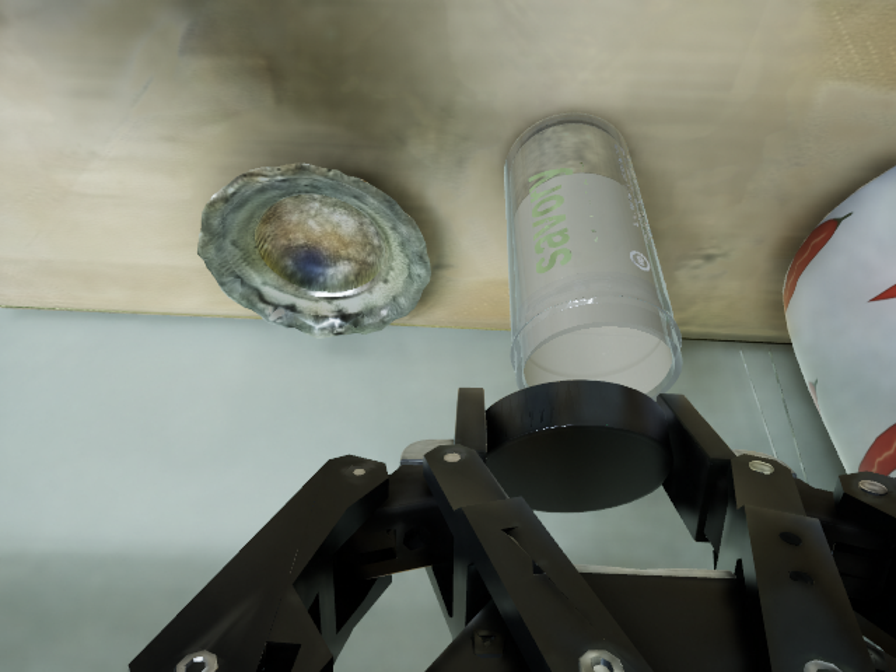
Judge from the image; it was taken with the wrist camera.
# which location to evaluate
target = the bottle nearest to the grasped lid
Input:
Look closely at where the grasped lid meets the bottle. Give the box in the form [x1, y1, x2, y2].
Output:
[370, 230, 720, 580]
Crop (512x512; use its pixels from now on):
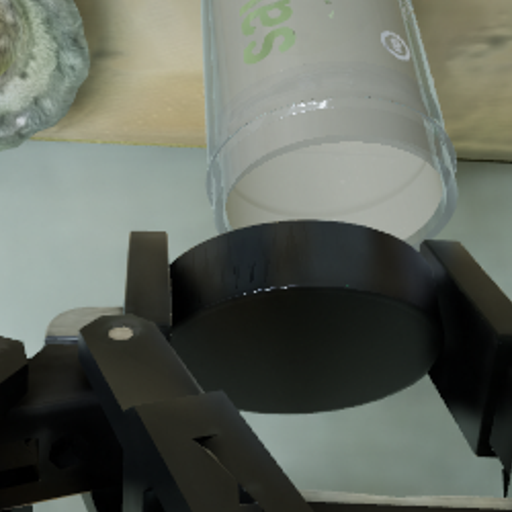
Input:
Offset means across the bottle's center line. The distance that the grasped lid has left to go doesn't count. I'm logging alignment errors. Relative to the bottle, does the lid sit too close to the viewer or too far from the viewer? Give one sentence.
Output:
It sits too far from the viewer.
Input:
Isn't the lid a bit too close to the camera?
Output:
No
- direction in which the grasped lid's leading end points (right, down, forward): [0.03, -0.78, 0.63]
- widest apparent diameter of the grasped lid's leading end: 278 px
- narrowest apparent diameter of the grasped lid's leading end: 138 px
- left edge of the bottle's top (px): [213, 225]
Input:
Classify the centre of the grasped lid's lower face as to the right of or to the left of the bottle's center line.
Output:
left
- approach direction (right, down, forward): [0.03, -0.77, 0.64]
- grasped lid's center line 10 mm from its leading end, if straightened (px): [295, 345]
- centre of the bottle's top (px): [333, 212]
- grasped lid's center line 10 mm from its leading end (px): [296, 345]
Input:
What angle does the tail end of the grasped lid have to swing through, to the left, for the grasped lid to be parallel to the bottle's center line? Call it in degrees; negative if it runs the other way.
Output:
0
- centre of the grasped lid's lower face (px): [290, 296]
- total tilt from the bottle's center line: 1°
